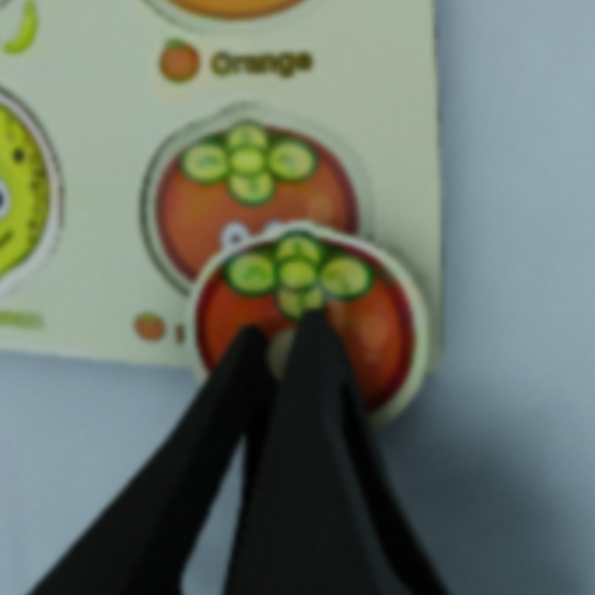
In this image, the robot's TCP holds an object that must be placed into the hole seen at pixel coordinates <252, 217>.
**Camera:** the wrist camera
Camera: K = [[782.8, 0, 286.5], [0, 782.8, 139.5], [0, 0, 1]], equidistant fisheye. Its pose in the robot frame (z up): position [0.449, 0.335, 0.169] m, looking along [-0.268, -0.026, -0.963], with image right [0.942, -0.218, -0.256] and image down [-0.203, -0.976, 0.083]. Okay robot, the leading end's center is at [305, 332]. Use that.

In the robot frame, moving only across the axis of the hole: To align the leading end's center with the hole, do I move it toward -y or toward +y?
+y

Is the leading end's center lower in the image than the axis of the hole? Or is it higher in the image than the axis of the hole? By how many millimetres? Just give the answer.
Lower, 23 mm

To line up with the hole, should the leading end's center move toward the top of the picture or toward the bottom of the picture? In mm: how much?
Up, 23 mm

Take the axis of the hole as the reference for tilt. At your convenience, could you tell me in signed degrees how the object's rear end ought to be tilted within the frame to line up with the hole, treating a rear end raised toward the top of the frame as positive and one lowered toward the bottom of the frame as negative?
-6°

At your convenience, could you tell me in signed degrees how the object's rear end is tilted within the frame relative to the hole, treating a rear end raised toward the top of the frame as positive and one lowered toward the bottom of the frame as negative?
+6°

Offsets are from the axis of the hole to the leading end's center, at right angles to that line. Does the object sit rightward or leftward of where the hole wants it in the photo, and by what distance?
Rightward, 14 mm

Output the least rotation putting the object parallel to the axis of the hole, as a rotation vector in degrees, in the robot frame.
[7, 3, 0]

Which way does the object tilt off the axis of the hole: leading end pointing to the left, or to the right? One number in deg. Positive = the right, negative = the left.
4

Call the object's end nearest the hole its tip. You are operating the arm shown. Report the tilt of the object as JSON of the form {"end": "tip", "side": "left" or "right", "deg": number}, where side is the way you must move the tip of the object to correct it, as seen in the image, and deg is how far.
{"end": "tip", "side": "left", "deg": 4}

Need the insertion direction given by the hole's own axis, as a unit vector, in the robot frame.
[0.00, 0.00, -1.00]

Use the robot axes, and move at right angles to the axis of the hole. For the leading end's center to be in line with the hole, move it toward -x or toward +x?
-x
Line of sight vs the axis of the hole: 20°
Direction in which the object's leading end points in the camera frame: [0.33, 0.03, 0.94]
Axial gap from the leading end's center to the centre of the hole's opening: 8 mm
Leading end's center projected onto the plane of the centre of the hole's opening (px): [314, 321]
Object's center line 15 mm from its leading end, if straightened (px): [287, 356]
